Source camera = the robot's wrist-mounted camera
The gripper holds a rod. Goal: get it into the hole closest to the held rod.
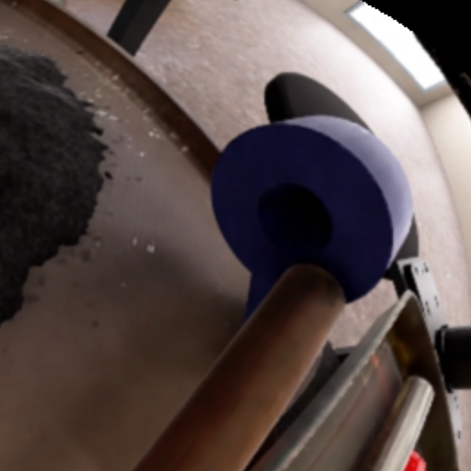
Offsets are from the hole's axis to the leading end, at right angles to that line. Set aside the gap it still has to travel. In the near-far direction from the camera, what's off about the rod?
It's too far from the camera.
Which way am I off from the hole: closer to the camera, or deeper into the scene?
Deeper into the scene.
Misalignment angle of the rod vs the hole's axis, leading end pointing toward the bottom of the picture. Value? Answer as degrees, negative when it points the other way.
-5
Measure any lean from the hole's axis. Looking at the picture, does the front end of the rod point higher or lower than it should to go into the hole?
higher
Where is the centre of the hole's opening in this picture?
(293,220)
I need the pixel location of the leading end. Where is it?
(314,292)
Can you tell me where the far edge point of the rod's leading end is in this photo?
(294,307)
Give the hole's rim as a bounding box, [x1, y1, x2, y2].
[257, 182, 332, 257]
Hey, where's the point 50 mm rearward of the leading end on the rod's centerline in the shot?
(249,386)
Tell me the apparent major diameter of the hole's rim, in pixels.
83 px
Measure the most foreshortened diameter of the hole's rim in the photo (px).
63 px
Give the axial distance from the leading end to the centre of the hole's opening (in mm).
3 mm
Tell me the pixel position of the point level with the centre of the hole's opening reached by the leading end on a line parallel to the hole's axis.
(317,288)
